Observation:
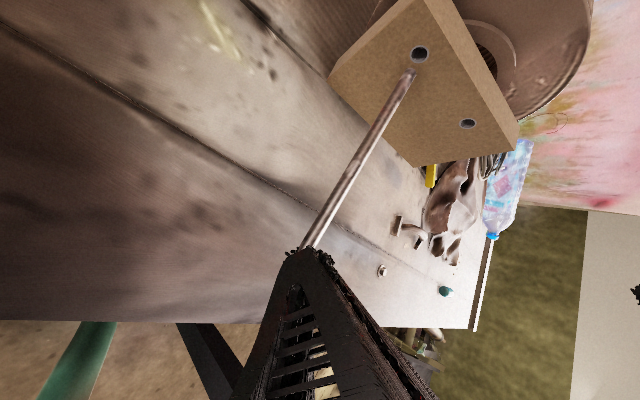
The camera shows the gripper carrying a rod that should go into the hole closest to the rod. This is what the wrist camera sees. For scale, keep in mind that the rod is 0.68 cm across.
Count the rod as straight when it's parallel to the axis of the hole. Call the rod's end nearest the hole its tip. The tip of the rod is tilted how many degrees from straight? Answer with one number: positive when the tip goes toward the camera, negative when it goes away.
+3°
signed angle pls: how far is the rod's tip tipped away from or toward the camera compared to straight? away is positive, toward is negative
-3°
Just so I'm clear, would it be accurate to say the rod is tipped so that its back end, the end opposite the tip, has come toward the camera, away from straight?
No
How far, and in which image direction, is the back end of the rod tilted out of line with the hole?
7° to the left
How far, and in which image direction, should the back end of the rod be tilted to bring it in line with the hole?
7° to the right
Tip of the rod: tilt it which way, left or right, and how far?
7° to the left
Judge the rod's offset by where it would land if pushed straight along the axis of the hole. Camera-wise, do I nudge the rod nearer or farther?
nearer
